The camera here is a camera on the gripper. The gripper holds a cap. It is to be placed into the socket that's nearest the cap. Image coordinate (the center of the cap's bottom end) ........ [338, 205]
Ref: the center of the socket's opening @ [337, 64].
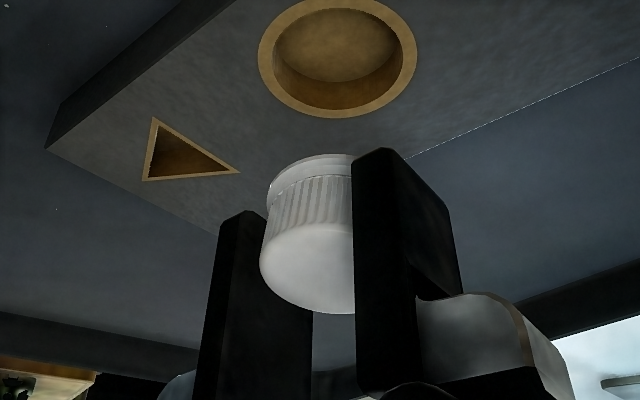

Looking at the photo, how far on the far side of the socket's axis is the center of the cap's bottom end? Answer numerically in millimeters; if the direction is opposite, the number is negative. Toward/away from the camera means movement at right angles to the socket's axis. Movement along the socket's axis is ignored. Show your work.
Leading end at [338, 205], socket at [337, 64]
Gap along the axis ≈ 37.1 mm
Pushed straight in, it lands at [335, 69]
Its miss has a component of 5.4 px farther from the camera
Scale that way ≈ 3.34 px/mm
Offset = 5.4 / 3.34 = 1.6 mm
So: 1.6
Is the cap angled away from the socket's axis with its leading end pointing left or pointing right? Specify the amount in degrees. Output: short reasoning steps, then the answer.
Leading end at [338, 205]
10 mm back along its center line: [335, 247]
If it were straight, that would be at [339, 252]
The difference has a component of 4.7 px left
At about 5.61 px/mm, that's 4.7 / 5.61 = 0.8 mm
Its back end leans asin(0.8 / 10) = 5° that way, so its leading end points right
So: right, 5°
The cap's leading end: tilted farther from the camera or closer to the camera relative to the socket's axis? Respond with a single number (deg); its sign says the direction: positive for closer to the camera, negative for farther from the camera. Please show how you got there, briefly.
If it were straight, the cap would be seen about 58° from end-on
It's seen about 48° from end-on
Its back end leans 58 - 48 = 10° closer to the camera, so its leading end points farther from the camera
So: -10
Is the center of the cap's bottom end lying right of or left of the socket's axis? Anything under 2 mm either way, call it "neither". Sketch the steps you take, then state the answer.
Leading end at [338, 205], socket at [337, 64]
Gap along the axis ≈ 37.1 mm
Pushed straight in, it lands at [335, 69]
Its miss has a component of 1.3 px left
Scale that way ≈ 4.37 px/mm
Offset = 1.3 / 4.37 = 0.3 mm
So: neither
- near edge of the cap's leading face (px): [338, 151]
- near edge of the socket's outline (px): [335, 7]
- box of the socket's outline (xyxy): [271, 7, 403, 109]
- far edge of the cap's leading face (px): [339, 249]
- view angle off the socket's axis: 42°
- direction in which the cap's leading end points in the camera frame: [0.09, -0.73, 0.68]
